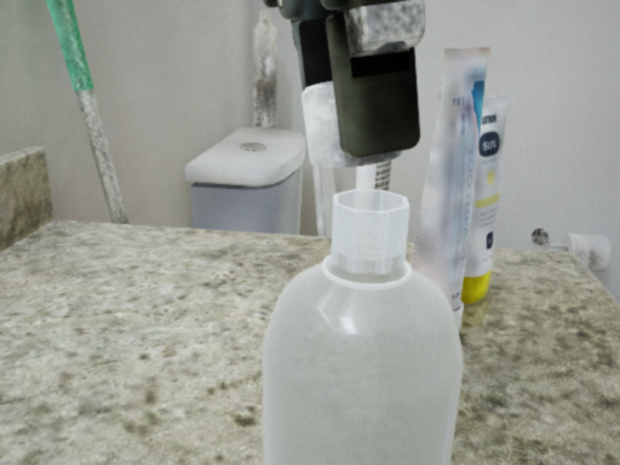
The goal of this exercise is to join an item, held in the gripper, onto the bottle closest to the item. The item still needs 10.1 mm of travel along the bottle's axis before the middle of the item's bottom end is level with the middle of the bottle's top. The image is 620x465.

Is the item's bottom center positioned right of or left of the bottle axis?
Left

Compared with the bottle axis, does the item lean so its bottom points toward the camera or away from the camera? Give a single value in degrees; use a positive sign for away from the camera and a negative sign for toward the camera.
-1

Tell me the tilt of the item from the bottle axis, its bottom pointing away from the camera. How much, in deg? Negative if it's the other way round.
-1

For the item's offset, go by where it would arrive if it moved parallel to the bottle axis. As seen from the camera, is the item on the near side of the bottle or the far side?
far
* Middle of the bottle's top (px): (370, 199)
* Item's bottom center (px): (356, 156)
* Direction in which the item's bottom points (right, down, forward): [0.13, 0.94, 0.32]
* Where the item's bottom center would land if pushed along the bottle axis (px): (354, 188)
